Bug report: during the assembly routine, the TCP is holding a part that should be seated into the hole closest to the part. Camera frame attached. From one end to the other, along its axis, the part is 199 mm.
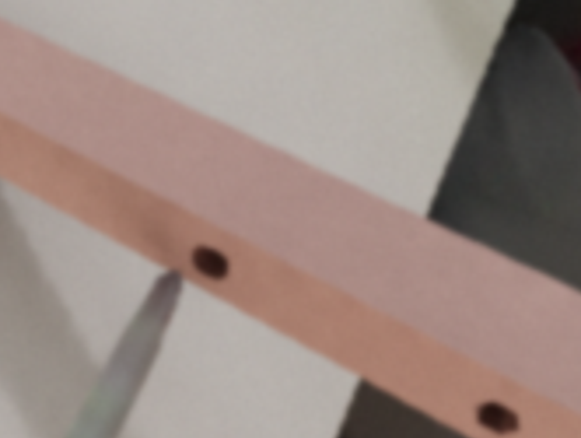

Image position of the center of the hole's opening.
[210, 262]
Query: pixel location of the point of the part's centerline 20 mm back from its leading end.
[133, 356]
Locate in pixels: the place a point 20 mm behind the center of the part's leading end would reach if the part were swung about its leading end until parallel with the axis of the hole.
[115, 361]
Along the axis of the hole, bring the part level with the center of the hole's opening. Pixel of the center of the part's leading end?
[180, 267]
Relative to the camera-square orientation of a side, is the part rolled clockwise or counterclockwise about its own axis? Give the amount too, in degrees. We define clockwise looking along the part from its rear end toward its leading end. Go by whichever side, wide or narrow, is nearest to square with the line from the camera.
Can't tell exactly from this view: probably between 4° counterclockwise and 40° counterclockwise. I'd look again from closer, or from another side.
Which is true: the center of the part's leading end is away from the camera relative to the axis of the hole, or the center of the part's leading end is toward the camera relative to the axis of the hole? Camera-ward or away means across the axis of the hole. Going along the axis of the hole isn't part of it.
Away
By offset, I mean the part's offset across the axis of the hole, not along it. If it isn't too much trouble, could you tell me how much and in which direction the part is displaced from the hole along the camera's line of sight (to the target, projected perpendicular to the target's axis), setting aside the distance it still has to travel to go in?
5 mm away from the camera
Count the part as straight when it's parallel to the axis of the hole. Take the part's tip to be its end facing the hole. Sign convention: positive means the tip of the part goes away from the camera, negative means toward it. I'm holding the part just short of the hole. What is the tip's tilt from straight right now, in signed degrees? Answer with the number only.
9
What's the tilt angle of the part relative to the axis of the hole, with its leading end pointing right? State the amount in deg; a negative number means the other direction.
-5
